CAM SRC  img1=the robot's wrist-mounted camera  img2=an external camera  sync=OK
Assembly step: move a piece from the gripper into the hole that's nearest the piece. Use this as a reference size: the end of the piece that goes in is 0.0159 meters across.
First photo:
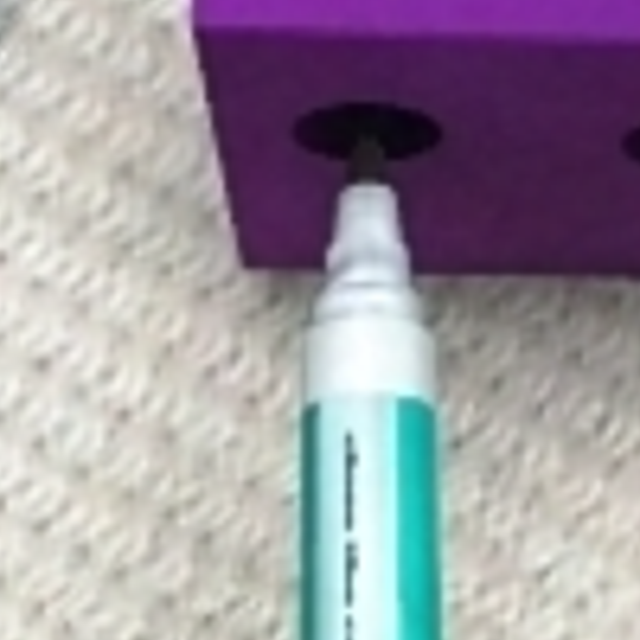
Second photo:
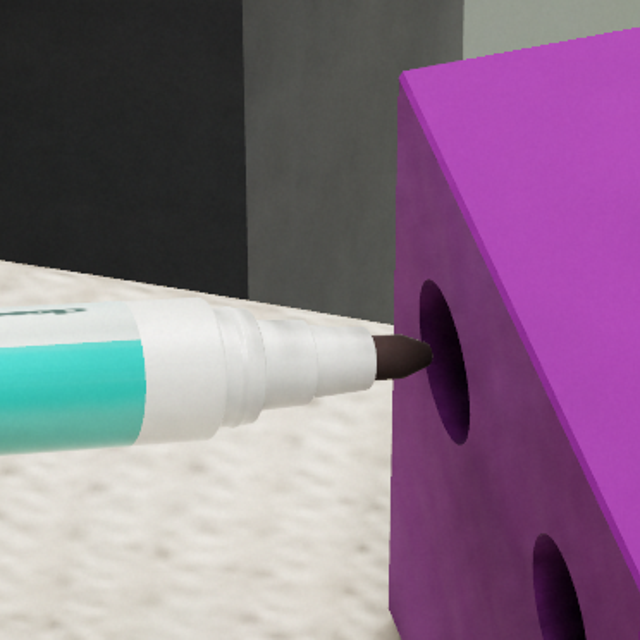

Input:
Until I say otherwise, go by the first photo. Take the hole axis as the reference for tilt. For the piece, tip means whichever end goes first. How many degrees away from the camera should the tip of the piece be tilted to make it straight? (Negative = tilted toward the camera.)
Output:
-11°
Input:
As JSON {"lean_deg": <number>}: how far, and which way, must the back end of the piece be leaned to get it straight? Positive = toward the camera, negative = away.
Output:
{"lean_deg": -11}
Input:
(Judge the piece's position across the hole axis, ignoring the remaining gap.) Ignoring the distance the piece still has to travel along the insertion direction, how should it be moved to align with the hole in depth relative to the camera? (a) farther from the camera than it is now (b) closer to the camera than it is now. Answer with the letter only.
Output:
a
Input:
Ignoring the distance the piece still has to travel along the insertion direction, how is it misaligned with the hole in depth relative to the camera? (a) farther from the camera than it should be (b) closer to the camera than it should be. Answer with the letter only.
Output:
b
